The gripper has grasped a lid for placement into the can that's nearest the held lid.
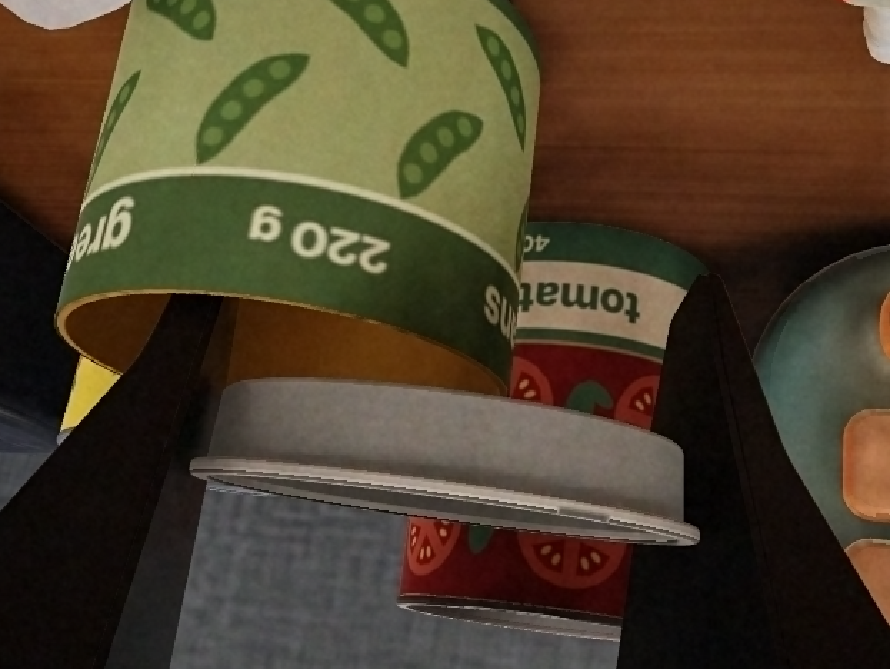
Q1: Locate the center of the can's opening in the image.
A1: (285, 372)
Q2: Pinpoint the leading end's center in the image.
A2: (451, 426)
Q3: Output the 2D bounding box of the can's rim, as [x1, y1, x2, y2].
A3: [65, 293, 496, 428]
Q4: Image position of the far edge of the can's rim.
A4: (292, 419)
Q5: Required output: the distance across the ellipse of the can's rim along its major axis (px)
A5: 436
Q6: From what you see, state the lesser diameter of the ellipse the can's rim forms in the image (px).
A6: 112
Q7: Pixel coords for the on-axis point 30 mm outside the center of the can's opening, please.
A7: (246, 589)
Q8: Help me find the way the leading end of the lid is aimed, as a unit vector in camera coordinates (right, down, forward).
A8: [0.13, -0.97, 0.21]
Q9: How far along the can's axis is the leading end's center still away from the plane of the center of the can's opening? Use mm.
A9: 6.7 mm
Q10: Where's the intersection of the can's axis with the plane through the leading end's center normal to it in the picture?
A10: (277, 418)
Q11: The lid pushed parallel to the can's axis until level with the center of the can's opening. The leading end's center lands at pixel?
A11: (457, 376)
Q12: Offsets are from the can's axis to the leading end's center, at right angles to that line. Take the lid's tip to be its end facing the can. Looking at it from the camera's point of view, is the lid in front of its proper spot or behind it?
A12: front
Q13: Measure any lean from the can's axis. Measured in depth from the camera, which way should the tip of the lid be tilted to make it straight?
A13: Away from the camera
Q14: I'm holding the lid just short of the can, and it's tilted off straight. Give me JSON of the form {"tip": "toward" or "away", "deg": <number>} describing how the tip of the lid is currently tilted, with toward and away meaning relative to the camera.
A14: {"tip": "toward", "deg": 6}
